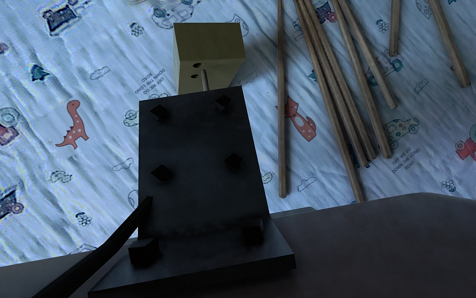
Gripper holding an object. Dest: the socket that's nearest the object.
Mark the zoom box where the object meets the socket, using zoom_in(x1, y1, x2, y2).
zoom_in(160, 0, 260, 100)
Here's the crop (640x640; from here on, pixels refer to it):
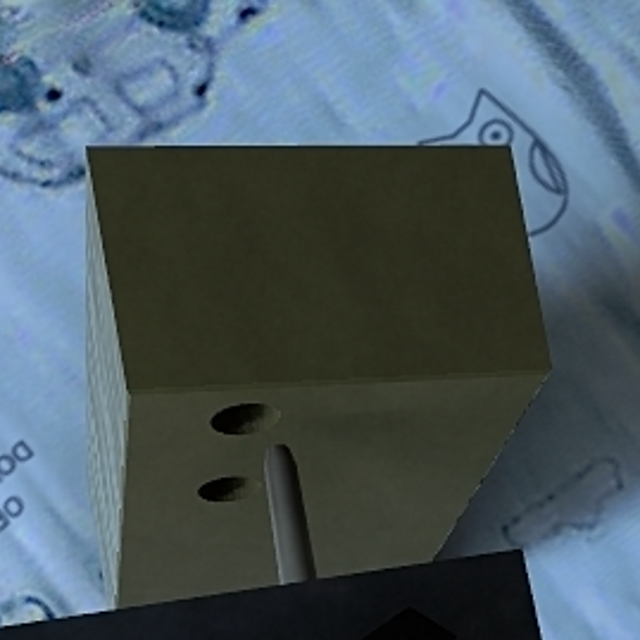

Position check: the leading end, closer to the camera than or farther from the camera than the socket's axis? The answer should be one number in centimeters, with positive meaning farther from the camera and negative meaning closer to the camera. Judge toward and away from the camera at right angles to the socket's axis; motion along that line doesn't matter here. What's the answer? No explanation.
0.17

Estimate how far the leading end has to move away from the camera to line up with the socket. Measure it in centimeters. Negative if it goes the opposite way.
-0.17

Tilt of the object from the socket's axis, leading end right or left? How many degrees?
right, 1°

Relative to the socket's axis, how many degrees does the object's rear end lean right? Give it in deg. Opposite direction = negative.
-1

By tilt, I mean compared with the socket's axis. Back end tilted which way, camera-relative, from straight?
Toward the camera.

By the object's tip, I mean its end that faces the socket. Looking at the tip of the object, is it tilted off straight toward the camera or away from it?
Away

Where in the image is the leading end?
[277, 451]

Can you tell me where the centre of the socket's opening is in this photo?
[245, 419]

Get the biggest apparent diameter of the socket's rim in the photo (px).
70 px

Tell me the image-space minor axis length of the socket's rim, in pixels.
30 px

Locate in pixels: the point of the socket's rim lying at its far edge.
[248, 434]

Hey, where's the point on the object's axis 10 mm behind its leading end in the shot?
[291, 534]

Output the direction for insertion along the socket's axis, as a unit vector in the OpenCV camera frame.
[-0.18, -0.98, 0.06]

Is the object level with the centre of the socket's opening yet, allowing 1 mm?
no

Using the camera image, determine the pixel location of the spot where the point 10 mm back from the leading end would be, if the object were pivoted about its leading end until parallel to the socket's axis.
[293, 538]

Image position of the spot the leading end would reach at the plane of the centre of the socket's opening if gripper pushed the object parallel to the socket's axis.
[272, 422]

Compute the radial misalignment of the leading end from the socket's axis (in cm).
0.34 cm
